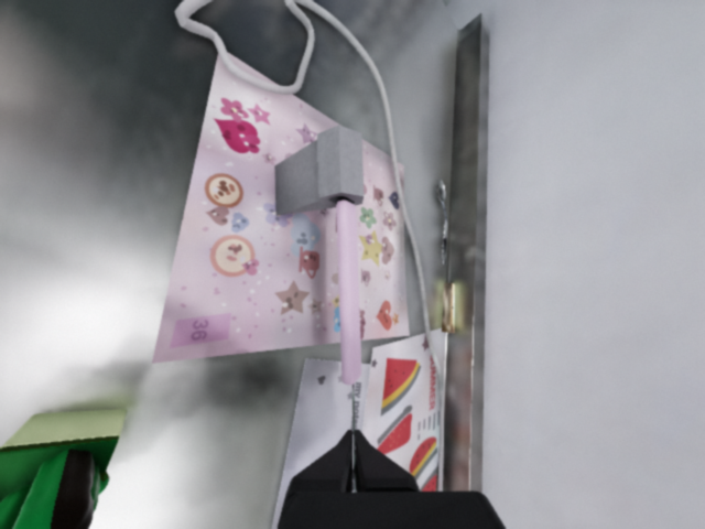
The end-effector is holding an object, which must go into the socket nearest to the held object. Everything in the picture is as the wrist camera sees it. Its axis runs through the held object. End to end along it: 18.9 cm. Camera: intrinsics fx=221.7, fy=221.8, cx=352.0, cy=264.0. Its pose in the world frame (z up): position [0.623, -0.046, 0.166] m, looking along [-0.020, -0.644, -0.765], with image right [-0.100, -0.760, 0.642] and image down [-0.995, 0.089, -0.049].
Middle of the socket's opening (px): x=342, y=201
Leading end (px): x=346, y=202
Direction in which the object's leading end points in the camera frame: [-0.03, -1.00, 0.03]
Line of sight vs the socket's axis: 72°
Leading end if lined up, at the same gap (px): x=342, y=203
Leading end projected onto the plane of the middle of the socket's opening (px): x=346, y=199
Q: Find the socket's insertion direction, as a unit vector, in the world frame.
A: [1.00, -0.08, 0.00]
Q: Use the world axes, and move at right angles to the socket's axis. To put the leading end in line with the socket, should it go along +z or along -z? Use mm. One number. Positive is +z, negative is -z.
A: -3.9
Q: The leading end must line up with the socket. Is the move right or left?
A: Left
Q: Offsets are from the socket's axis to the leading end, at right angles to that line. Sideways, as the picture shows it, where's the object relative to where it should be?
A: Too far right
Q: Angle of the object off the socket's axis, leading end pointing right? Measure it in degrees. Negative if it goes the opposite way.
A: 1
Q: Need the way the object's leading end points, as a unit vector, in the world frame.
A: [1.00, -0.09, 0.01]
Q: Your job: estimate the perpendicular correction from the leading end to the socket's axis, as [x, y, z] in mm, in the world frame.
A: [0.0, 0.3, -3.9]
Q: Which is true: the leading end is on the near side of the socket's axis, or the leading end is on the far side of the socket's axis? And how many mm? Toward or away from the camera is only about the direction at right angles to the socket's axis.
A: Near side, 2.9 mm
